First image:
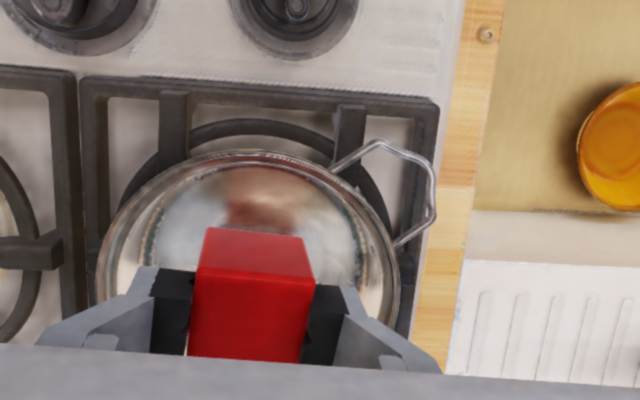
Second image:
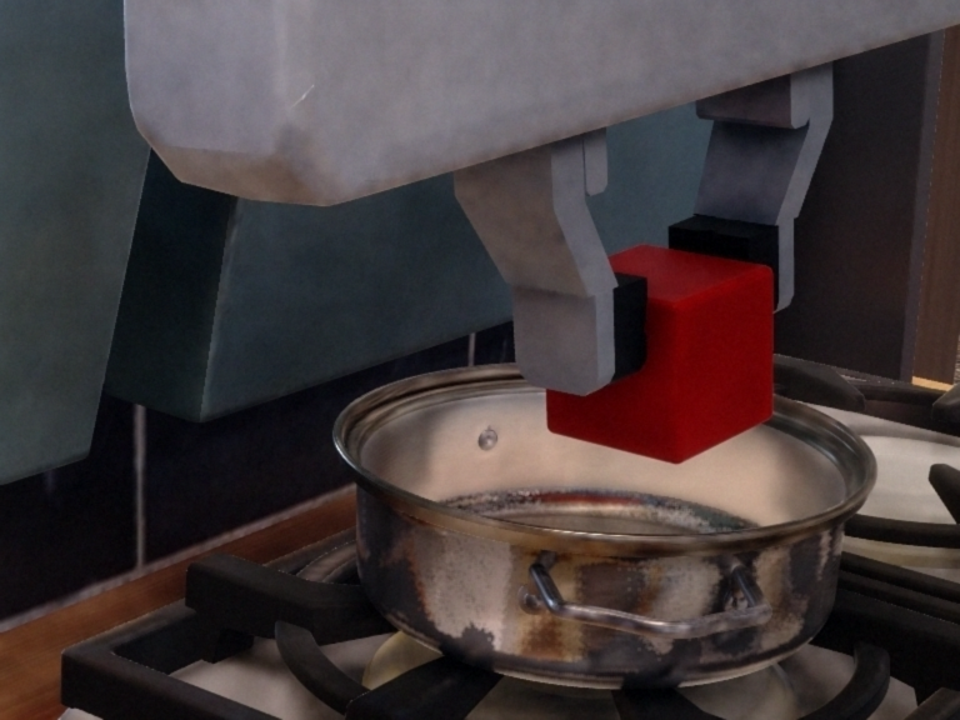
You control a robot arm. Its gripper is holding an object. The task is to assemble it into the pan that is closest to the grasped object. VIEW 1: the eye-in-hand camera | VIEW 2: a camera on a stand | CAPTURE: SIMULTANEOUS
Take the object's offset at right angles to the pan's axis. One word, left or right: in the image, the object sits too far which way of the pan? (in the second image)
right

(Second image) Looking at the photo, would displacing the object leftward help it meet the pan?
Yes

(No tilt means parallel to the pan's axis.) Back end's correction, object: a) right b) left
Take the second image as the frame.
a

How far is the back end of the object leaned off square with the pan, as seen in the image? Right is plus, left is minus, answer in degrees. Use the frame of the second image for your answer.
-5.3°

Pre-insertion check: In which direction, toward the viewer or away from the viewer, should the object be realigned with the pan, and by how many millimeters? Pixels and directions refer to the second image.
Away from the viewer, 5 mm

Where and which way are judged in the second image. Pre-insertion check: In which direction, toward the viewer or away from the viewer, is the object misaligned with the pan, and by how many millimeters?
Toward the viewer, 5 mm

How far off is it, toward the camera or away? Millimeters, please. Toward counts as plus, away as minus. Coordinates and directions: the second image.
+5 mm

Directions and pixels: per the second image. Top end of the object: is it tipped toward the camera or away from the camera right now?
toward

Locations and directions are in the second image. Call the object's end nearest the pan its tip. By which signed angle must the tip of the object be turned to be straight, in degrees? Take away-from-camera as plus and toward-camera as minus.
-2.5°

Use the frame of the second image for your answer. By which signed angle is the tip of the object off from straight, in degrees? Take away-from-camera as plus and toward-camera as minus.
+2.5°
